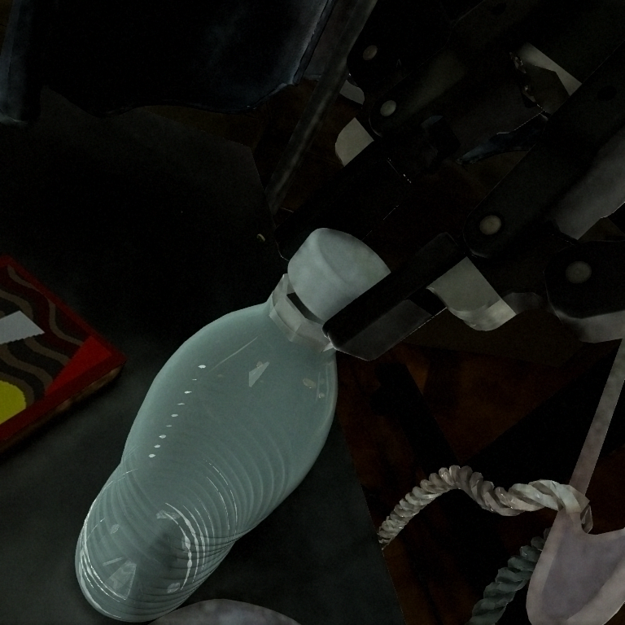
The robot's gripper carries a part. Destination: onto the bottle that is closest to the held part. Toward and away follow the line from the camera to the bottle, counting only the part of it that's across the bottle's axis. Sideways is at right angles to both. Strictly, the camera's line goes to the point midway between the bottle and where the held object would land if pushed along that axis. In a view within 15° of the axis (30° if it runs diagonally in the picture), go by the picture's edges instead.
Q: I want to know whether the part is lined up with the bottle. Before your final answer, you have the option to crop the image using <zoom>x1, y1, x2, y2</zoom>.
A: <zoom>250, 230, 420, 400</zoom>
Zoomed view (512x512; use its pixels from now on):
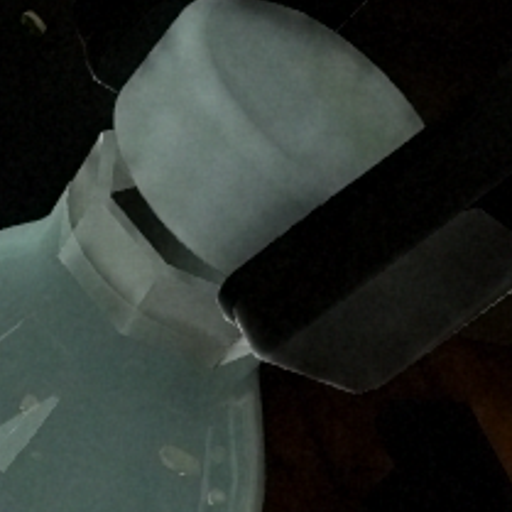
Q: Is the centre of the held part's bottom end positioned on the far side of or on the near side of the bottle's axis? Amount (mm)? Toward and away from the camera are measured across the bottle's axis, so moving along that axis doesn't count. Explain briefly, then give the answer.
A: Lower end at [247, 189], bottle at [210, 208]
Gap along the axis ≈ 3.4 mm
Pushed straight on, it lands at [229, 214]
Its miss has a component of 5.5 px to the far side
Scale that way ≈ 5.92 px/mm
Offset = 5.5 / 5.92 = 0.9 mm
Answer: 0.9 mm to the far side
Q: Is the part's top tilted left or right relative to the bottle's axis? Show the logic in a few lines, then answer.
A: Lower end at [247, 189]
10 mm back along its center line: [312, 115]
If it were straight, that would be at [302, 110]
The difference has a component of 10.8 px right
At about 11.28 px/mm, that's 10.8 / 11.28 = 1.0 mm
Its top leans asin(1.0 / 10) = 6° that way, so its lower end points left
Answer: right
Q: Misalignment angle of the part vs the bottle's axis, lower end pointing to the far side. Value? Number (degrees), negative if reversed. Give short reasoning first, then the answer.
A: Lower end at [247, 189]
10 mm back along its center line: [312, 115]
If it were straight, that would be at [302, 110]
The difference has a component of 2.6 px to the far side
At about 5.44 px/mm, that's 2.6 / 5.44 = 0.5 mm
Its top leans asin(0.5 / 10) = 3° that way, so its lower end points to the near side
Answer: -3
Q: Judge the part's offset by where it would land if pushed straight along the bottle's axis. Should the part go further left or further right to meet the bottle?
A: left
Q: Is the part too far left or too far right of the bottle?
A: right
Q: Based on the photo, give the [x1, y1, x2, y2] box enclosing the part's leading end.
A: [111, 73, 373, 316]
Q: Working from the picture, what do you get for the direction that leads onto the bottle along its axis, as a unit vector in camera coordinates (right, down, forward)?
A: [-0.46, 0.67, 0.58]
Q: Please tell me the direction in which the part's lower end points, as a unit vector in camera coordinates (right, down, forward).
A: [-0.56, 0.63, 0.54]
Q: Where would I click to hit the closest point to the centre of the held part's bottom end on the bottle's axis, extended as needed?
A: [228, 182]
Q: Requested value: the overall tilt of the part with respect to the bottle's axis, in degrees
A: 6
